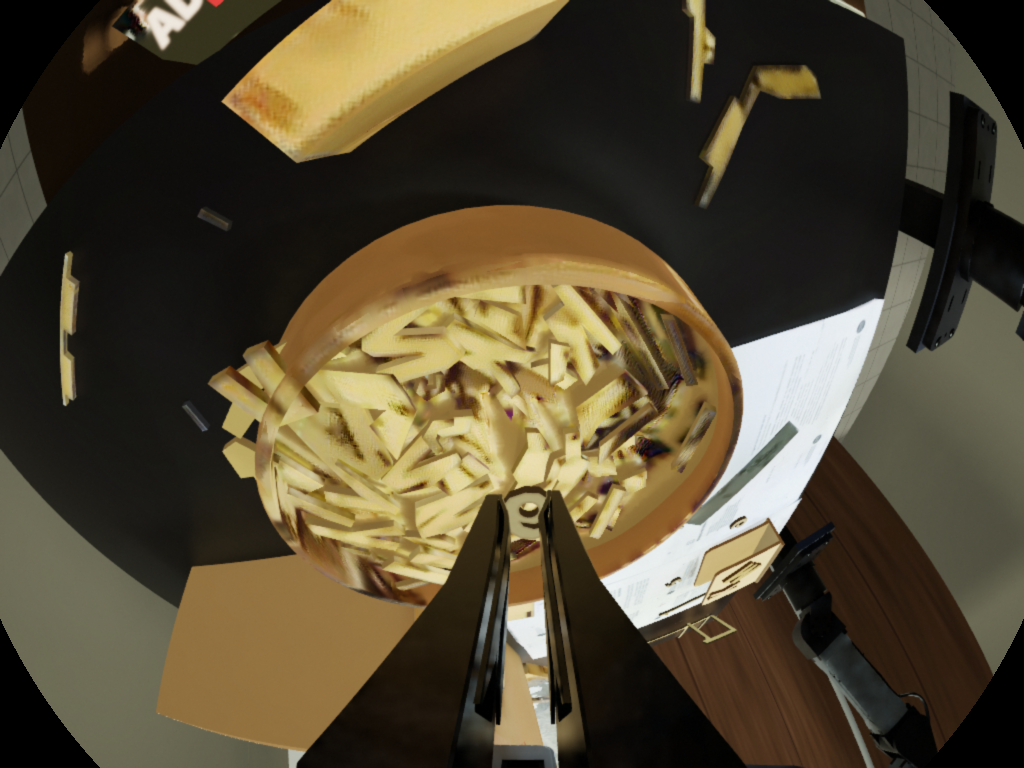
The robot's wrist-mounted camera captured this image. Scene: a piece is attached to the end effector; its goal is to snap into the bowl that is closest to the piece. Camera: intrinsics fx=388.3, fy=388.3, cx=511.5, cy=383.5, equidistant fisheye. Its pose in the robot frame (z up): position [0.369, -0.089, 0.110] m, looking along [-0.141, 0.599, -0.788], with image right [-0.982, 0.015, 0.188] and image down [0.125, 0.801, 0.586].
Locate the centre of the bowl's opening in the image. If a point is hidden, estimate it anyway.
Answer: (520, 517)
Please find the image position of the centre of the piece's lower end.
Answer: (527, 510)
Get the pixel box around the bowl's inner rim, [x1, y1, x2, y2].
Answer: [269, 286, 732, 607]
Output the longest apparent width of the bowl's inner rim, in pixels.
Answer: 471 px
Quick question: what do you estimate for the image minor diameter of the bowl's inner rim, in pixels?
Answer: 310 px
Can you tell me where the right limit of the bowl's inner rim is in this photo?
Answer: (727, 451)
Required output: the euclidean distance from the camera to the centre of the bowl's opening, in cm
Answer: 11.9 cm
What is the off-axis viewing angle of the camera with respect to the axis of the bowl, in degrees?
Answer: 57 degrees
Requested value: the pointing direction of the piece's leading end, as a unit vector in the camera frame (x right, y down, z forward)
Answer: [0.04, -0.38, 0.93]
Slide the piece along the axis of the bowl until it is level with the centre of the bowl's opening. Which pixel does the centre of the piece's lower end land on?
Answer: (522, 493)
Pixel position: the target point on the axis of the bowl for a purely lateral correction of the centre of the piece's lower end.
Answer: (524, 533)
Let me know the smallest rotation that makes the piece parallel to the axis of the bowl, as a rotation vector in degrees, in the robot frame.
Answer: [-15, -13, 0]
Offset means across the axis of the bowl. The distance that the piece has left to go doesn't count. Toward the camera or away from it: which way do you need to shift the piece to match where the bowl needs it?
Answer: Away
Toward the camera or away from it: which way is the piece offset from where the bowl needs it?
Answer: Toward
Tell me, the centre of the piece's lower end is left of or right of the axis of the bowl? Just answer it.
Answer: Right
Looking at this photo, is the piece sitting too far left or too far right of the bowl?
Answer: It's sitting too far right.
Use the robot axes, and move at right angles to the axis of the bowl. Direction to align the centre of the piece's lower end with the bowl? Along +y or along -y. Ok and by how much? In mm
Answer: +y, 12 mm
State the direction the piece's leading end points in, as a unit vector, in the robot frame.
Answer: [-0.21, 0.25, -0.94]
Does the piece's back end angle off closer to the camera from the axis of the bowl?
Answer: Yes
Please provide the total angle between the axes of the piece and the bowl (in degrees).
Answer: 19 degrees
